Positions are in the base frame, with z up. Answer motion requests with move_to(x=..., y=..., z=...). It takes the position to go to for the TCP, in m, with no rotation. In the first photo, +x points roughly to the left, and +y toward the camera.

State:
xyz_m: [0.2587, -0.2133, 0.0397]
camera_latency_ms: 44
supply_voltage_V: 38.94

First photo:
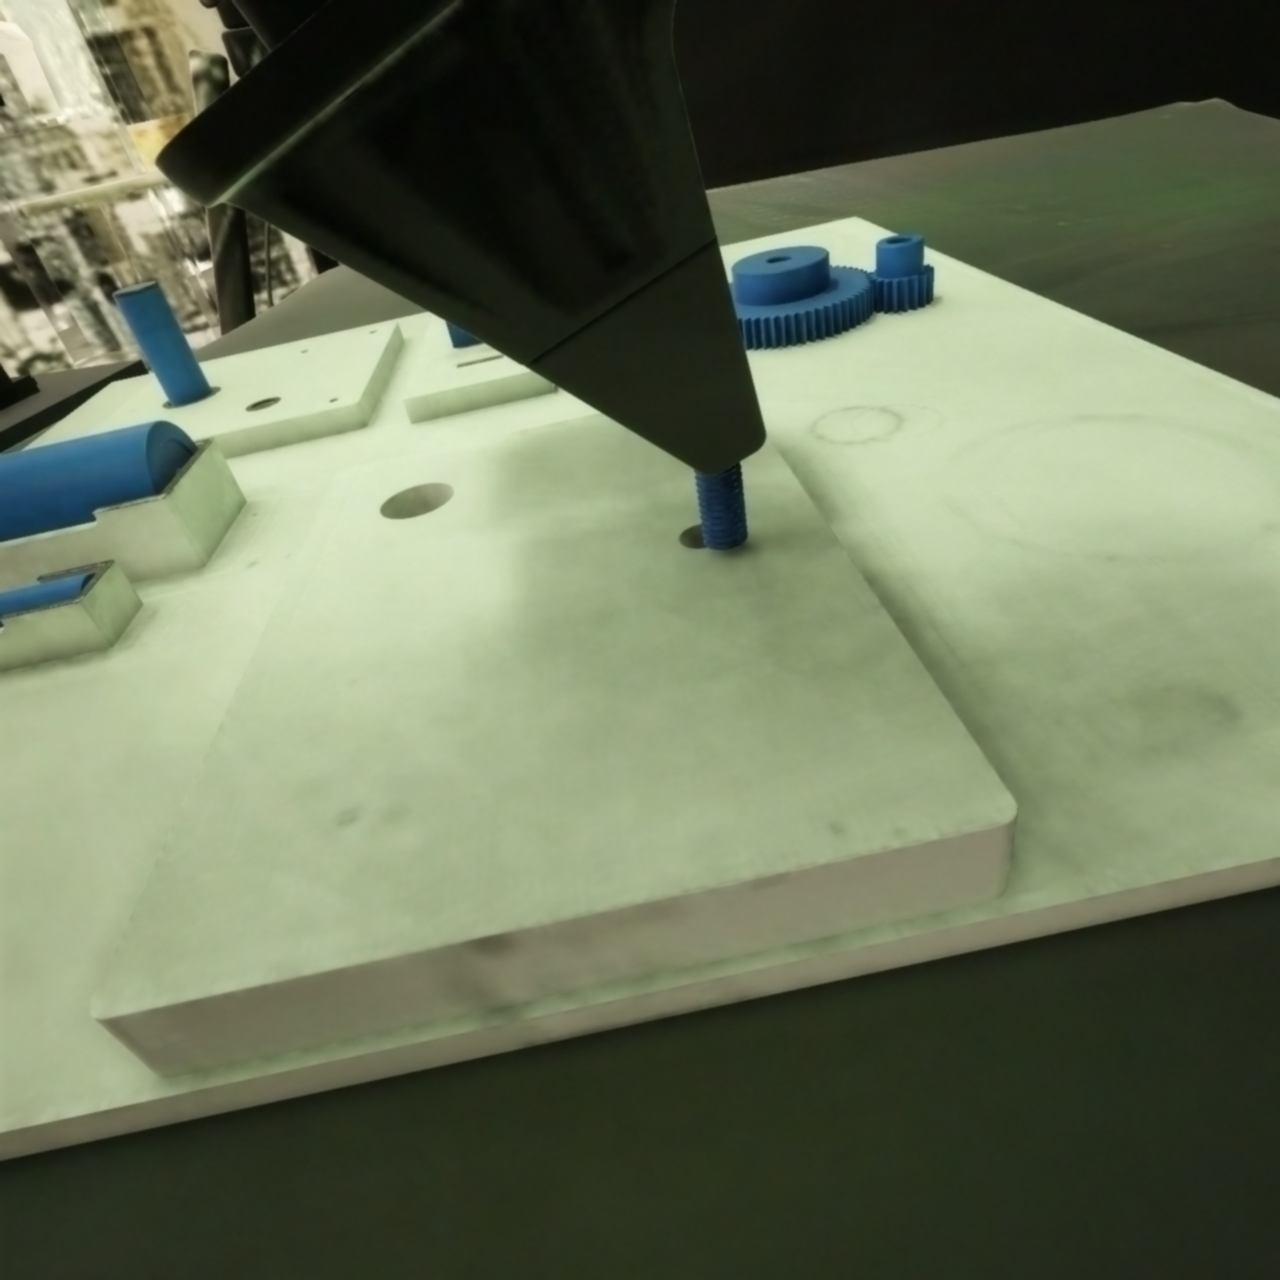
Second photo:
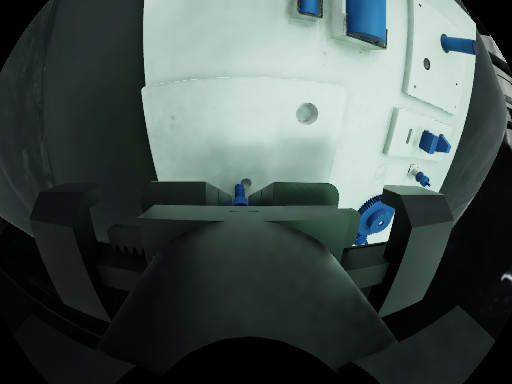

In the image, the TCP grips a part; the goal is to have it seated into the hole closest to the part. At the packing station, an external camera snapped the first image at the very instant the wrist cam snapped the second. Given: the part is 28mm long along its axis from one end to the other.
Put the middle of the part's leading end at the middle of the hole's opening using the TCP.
move_to(x=0.2622, y=-0.2188, z=0.0382)
